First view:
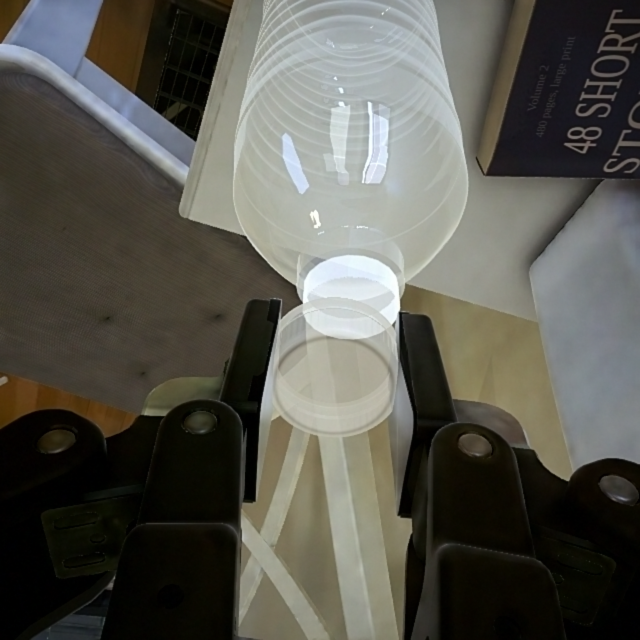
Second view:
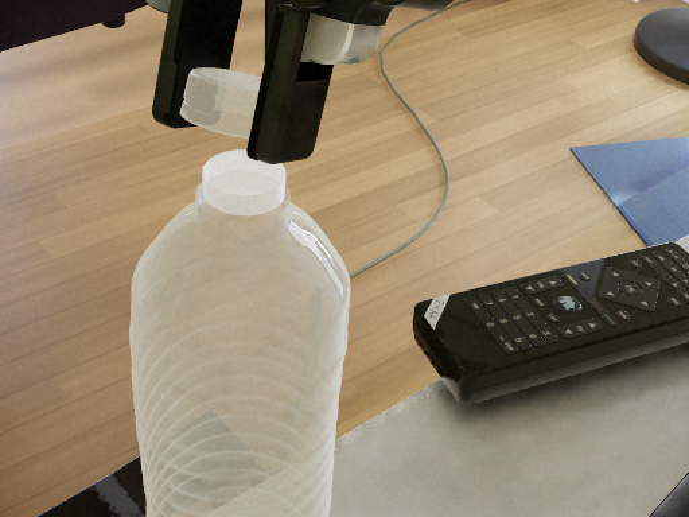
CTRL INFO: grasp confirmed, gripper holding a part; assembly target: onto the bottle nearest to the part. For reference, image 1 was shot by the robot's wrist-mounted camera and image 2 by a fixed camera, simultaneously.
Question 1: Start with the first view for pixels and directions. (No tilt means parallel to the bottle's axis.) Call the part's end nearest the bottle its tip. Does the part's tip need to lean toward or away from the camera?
It needs to lean toward the camera.
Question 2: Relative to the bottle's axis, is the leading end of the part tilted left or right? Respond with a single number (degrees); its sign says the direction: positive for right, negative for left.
0
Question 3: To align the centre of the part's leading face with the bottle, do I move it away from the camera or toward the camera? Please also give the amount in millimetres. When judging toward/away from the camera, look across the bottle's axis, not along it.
0.5 mm away
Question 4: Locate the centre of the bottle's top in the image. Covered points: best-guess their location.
(350, 310)
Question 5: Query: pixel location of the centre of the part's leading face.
(334, 355)
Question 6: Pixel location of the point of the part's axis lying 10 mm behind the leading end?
(333, 383)
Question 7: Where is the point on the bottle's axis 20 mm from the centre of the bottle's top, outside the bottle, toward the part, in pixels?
(351, 385)
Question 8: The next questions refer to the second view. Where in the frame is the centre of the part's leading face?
(234, 124)
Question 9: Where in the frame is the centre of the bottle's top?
(244, 171)
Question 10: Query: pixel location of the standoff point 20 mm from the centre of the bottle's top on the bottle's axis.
(245, 104)
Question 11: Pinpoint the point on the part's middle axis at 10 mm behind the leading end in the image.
(241, 86)
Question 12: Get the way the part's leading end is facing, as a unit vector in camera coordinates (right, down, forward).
[-0.23, 0.92, 0.31]
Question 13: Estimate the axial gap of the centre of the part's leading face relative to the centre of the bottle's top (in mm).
12.8
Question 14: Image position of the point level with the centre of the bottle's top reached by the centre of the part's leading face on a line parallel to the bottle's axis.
(233, 166)
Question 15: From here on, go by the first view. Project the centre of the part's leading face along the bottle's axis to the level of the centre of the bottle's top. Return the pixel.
(334, 308)
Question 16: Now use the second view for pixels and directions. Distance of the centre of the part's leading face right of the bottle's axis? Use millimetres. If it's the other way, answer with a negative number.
-2.8
